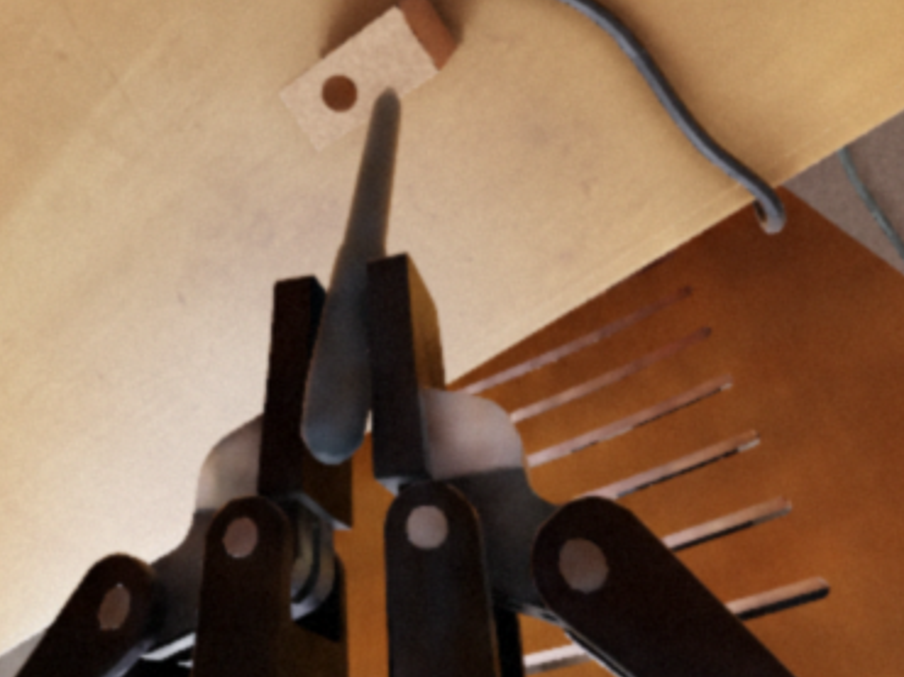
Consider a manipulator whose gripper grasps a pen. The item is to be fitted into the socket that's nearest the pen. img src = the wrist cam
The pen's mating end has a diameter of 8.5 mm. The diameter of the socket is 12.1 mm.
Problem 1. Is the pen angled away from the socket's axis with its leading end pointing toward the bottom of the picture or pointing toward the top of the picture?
up
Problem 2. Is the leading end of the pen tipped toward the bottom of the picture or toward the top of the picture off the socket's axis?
up
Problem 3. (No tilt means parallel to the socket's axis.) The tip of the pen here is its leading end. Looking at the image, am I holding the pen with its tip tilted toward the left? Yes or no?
Yes
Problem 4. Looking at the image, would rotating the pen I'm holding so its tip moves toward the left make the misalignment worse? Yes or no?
Yes
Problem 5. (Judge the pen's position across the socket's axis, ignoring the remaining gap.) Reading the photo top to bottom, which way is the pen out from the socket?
Toward the top
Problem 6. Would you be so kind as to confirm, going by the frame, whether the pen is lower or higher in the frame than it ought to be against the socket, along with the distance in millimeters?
Higher, 4.4 mm
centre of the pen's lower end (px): (390, 89)
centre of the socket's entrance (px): (339, 93)
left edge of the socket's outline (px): (321, 92)
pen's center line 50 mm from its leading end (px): (377, 161)
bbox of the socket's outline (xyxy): [321, 74, 357, 112]
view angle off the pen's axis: 20°
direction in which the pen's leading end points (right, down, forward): [0.13, -0.53, 0.84]
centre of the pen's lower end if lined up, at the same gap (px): (331, 100)
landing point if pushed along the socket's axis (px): (396, 83)
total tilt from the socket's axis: 11°
